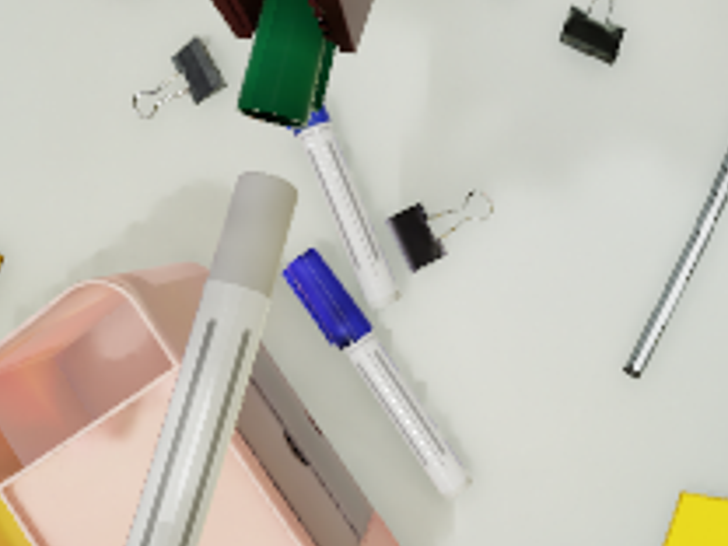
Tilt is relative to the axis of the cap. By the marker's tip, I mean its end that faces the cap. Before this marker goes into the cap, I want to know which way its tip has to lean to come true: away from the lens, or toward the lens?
Toward the lens
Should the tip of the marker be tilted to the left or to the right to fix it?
The tip should be tilted to the left.
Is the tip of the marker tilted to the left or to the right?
The tip is tilted to the right.
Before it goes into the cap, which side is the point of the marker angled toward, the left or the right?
It's angled toward the right.
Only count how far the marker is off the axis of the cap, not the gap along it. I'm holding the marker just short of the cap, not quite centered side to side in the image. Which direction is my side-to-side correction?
Leftward.
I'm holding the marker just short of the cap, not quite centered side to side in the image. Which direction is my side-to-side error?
Rightward.
